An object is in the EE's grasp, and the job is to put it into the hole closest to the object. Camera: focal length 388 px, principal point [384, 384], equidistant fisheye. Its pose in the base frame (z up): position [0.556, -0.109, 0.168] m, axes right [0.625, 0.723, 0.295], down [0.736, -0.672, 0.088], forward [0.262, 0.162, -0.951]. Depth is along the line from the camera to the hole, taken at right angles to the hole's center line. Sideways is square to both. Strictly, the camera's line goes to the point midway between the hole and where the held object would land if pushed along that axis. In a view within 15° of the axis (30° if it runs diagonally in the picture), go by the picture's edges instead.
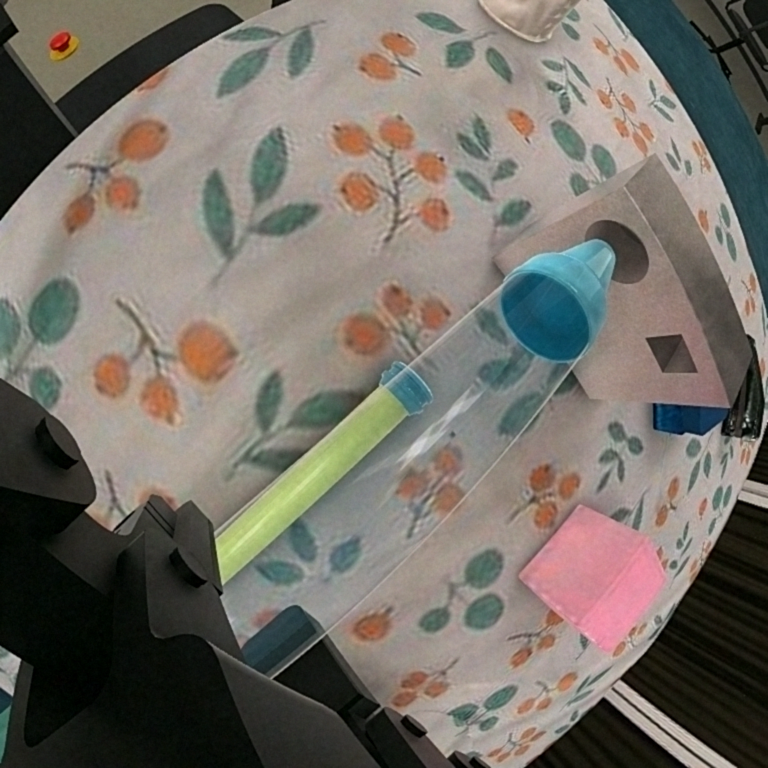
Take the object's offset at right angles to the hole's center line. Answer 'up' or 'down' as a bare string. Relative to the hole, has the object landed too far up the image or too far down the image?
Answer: up
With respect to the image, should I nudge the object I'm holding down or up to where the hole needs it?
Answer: down
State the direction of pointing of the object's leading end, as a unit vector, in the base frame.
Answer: [0.09, 0.98, -0.18]
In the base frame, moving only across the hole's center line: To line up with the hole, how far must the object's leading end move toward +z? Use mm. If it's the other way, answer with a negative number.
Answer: -11.6
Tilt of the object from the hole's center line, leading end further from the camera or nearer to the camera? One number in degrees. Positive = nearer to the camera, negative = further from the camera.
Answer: -12
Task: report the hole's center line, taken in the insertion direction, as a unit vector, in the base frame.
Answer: [0.00, 1.00, 0.00]
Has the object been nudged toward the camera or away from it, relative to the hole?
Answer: Toward it
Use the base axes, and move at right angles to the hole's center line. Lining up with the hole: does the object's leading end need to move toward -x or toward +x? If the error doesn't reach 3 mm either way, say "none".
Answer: +x
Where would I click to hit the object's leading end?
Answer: [600, 254]
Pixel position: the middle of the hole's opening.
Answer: [615, 252]
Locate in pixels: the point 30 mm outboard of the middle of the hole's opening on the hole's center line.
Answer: [582, 292]
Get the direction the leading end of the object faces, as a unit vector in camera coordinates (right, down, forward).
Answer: [0.71, -0.61, 0.36]
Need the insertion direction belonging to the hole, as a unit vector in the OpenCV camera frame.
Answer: [0.72, -0.67, 0.16]
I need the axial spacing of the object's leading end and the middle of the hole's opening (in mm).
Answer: 22.9
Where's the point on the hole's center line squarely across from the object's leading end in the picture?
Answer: [591, 282]
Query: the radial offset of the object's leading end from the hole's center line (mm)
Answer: 15.7
